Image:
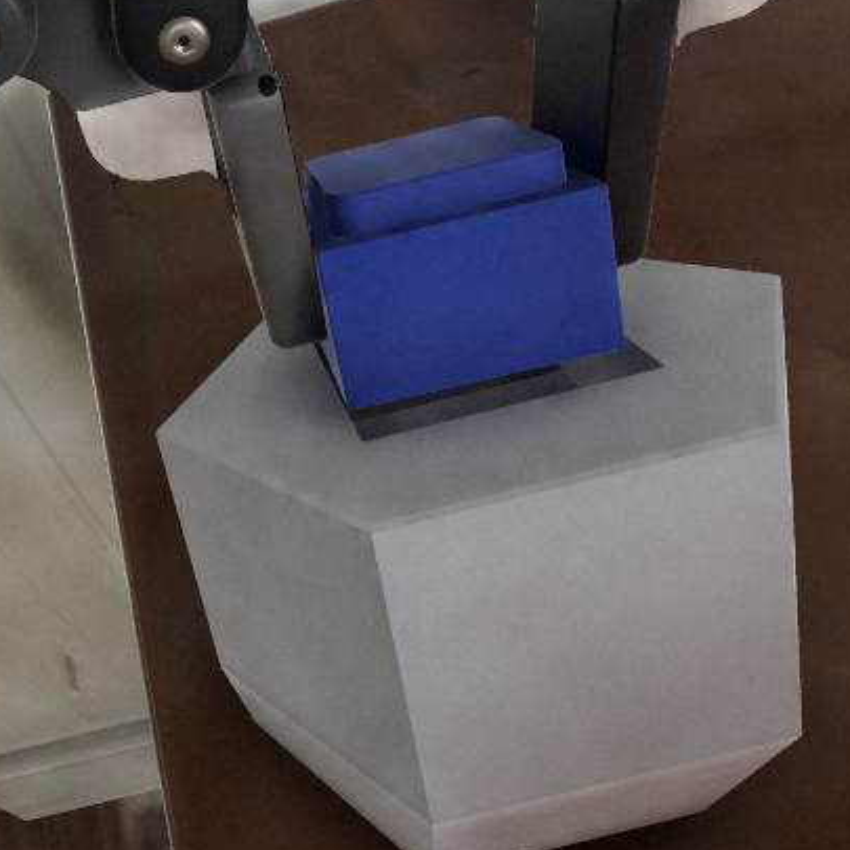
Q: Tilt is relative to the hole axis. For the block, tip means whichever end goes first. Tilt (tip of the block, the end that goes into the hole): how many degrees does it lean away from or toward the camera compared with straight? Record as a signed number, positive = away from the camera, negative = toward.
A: -2°
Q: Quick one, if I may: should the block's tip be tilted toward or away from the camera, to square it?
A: Away
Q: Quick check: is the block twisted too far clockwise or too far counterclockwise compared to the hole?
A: clockwise
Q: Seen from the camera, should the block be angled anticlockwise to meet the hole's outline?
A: Yes
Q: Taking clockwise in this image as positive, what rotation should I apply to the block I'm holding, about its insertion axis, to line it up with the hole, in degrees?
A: -2°
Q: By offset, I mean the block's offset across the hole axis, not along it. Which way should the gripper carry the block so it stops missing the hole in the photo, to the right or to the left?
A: It should carry it to the right.
